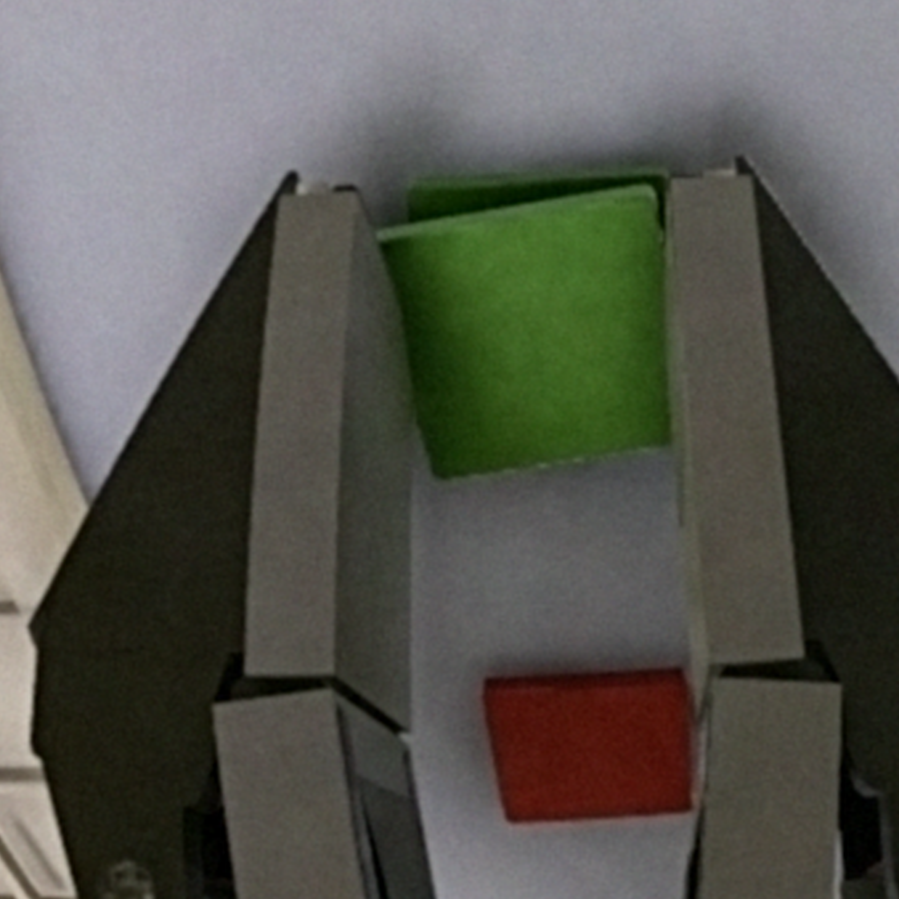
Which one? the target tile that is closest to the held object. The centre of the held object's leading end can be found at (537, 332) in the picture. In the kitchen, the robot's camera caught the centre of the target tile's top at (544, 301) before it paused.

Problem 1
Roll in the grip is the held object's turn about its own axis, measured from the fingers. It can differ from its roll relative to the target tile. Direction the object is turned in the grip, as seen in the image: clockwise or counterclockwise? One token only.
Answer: counterclockwise

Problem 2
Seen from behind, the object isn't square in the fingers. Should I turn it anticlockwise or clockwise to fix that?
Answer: clockwise

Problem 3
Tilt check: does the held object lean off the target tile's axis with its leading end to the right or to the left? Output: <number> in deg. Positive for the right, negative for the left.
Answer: 1

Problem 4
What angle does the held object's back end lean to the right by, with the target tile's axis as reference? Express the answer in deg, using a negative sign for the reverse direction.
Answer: -1

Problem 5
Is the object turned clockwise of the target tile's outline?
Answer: No.

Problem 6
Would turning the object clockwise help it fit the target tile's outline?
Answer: Yes.

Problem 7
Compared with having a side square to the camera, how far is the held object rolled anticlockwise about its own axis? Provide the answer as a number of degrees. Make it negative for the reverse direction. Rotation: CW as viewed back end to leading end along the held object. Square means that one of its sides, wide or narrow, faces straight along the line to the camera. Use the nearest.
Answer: 16

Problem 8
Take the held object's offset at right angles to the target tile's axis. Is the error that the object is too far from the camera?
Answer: No

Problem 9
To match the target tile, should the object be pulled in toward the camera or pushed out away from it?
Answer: Pushed out

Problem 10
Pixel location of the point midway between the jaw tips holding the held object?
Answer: (527, 279)

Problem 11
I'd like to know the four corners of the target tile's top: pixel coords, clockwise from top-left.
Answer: (404, 186), (670, 173), (676, 405), (431, 417)

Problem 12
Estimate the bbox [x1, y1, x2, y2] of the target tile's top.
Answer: [404, 173, 676, 417]

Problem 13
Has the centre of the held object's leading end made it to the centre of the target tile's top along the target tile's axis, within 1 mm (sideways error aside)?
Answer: No

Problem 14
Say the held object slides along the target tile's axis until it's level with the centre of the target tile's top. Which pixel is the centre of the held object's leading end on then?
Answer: (540, 282)

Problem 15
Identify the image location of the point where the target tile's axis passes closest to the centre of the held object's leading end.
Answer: (542, 352)
